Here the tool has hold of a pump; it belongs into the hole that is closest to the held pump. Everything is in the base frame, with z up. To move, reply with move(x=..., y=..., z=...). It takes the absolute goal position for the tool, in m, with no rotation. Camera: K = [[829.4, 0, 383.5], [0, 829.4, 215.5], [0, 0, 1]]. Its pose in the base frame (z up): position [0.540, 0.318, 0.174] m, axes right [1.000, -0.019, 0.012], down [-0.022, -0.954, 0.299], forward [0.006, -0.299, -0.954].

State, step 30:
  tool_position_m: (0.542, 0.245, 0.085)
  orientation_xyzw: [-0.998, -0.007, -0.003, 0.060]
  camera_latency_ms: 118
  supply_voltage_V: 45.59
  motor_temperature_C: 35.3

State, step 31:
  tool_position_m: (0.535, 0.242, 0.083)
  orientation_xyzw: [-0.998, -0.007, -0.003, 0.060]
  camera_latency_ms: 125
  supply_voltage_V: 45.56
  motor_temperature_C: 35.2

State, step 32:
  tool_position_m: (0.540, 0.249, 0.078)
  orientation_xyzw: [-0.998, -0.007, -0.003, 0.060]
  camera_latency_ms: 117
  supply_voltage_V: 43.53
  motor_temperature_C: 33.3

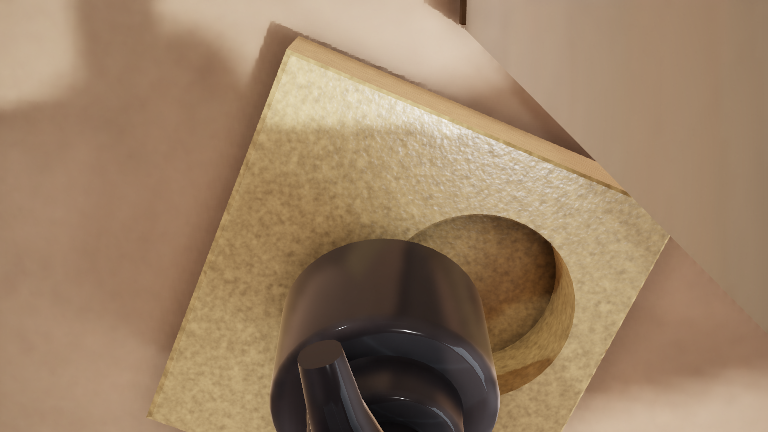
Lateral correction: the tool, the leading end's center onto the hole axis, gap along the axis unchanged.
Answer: move(x=0.558, y=0.244, z=0.078)
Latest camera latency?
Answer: 117 ms
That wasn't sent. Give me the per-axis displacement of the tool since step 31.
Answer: (0.005, 0.007, -0.005)
